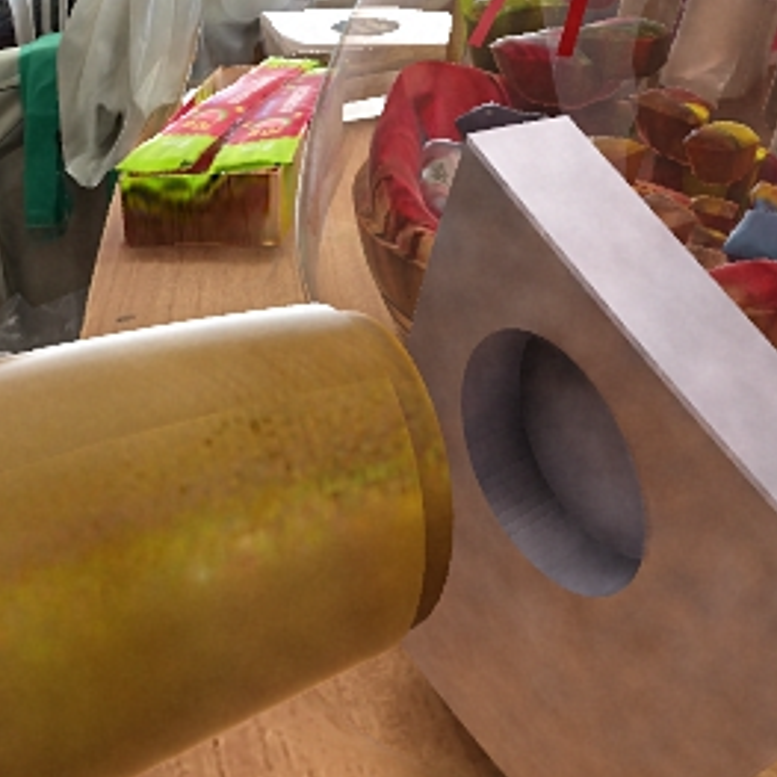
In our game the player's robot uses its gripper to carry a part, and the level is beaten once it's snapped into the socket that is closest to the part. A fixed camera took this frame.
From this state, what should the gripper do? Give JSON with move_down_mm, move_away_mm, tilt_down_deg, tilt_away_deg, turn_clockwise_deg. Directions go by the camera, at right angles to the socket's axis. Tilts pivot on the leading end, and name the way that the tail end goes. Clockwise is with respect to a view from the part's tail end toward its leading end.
{"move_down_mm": 11.7, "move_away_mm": 15.0, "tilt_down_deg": 10, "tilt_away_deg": 11, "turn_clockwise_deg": 0}
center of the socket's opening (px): (544, 468)
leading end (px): (358, 475)
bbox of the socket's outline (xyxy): [461, 328, 645, 597]
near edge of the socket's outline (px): (623, 435)
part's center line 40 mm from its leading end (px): (66, 570)
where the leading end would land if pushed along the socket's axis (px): (560, 376)
